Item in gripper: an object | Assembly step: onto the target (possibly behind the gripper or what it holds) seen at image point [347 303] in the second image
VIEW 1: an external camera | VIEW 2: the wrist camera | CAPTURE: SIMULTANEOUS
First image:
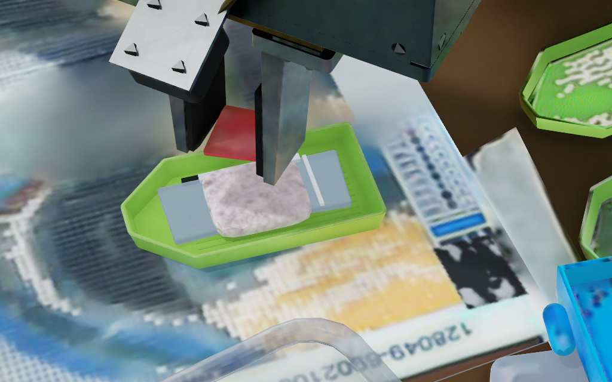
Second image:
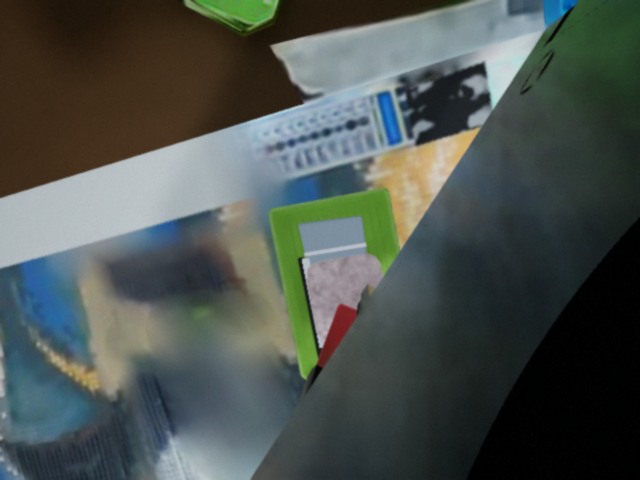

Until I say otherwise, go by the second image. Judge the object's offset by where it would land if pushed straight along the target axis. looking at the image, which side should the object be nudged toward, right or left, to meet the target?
left
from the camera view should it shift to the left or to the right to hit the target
to the left
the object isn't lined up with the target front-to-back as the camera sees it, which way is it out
back, away from the camera
